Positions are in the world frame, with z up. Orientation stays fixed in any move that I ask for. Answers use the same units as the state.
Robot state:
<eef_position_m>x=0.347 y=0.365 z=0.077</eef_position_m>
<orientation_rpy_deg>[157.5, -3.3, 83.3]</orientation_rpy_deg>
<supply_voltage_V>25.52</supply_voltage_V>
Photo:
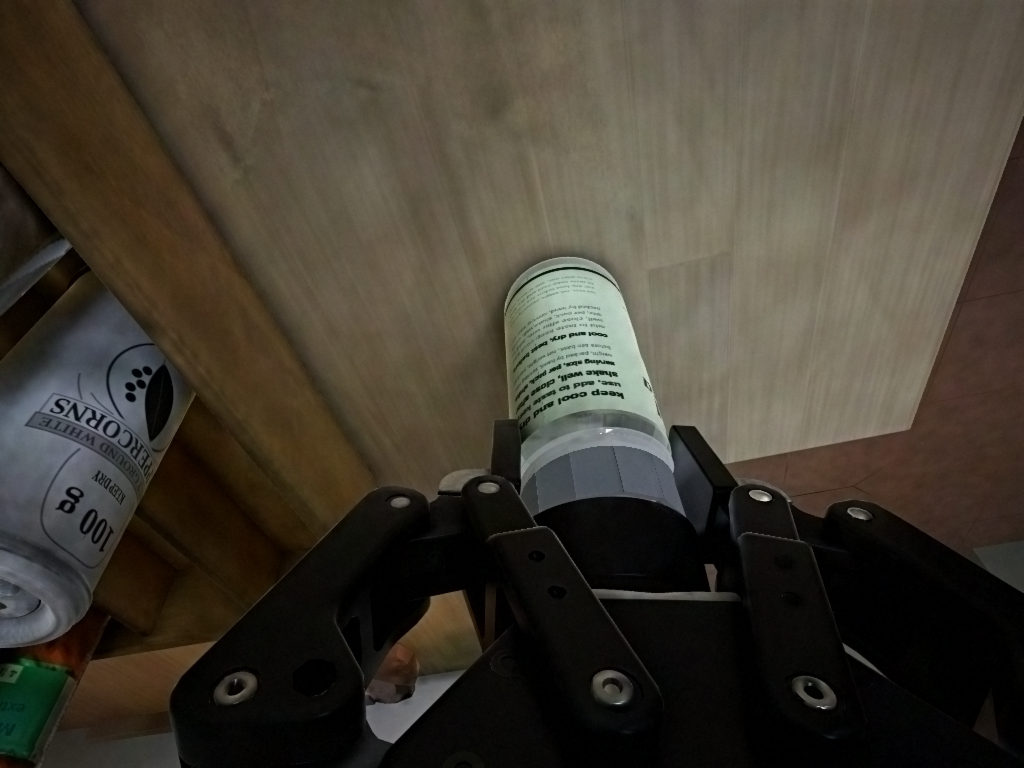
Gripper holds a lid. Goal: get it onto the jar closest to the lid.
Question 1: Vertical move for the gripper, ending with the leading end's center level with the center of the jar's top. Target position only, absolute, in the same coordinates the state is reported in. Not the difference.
x=0.347 y=0.365 z=0.074
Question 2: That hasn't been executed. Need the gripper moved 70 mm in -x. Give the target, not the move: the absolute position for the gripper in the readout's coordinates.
x=0.277 y=0.365 z=0.077
